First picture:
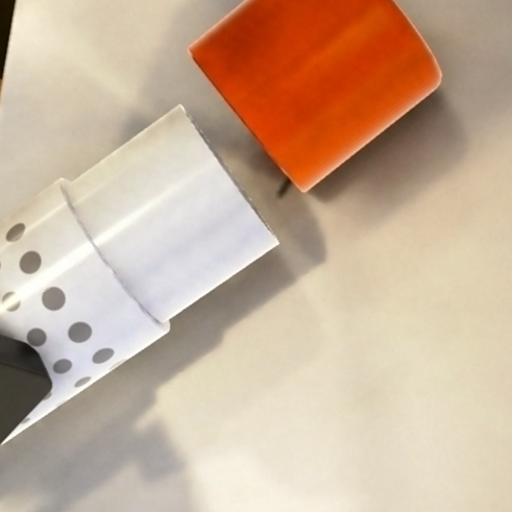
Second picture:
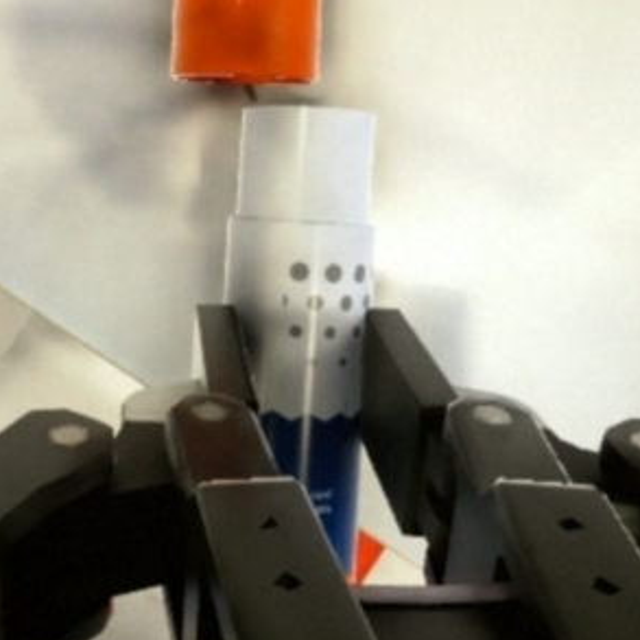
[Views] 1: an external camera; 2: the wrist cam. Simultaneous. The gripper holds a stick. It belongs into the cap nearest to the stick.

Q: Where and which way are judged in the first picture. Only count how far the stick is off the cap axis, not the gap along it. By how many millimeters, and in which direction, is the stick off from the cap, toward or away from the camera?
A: 11.9 mm toward the camera
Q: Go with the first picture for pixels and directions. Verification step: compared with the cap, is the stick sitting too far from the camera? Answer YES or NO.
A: NO
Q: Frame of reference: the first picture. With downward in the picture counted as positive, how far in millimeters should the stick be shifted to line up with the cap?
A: -4.5 mm
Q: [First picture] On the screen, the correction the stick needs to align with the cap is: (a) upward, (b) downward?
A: (a) upward
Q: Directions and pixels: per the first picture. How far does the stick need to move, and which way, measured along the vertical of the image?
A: 4.5 mm toward the top
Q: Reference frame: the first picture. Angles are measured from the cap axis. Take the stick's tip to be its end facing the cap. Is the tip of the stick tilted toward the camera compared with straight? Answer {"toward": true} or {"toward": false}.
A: {"toward": false}
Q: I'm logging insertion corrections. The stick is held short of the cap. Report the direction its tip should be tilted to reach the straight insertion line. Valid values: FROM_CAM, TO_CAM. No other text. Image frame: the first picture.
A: TO_CAM
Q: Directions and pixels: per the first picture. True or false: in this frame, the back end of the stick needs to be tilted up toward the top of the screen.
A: False
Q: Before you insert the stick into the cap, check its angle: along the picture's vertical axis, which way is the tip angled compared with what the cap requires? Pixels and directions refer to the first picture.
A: Down
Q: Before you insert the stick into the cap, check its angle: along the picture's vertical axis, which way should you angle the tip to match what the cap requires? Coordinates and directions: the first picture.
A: Up
